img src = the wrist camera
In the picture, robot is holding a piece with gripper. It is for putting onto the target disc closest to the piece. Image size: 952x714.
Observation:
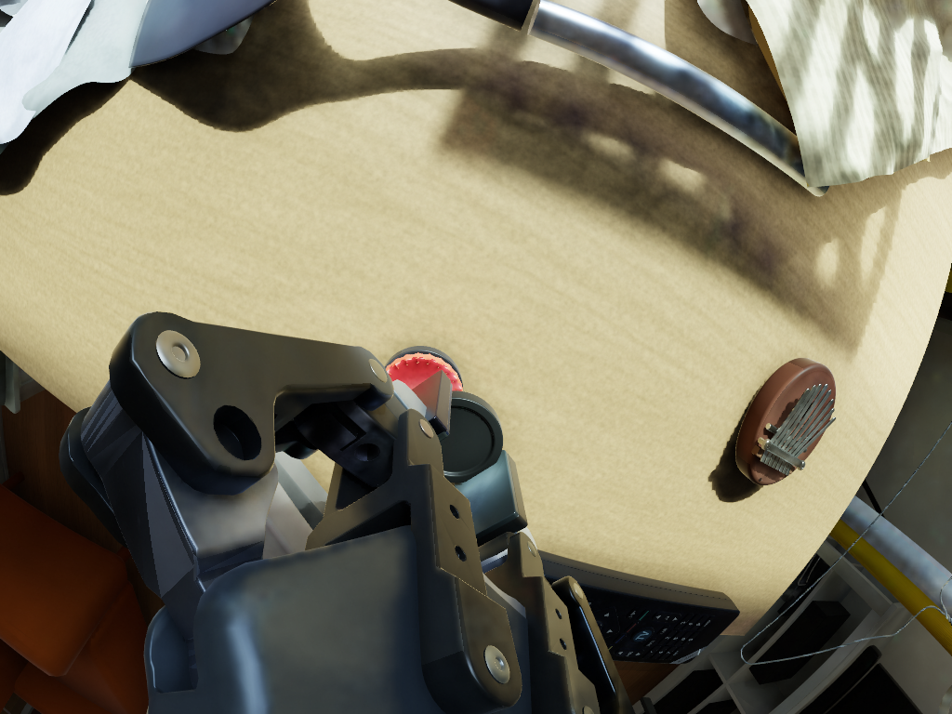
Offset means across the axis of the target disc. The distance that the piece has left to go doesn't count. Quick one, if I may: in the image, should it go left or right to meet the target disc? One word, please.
left
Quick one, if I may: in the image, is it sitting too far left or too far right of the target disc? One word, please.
right
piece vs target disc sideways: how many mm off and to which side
12.5 mm, right
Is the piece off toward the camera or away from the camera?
away from the camera
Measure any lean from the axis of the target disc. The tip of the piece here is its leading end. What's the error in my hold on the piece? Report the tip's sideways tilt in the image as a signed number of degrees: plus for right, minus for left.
4°
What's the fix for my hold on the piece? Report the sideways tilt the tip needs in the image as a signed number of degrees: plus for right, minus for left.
-4°
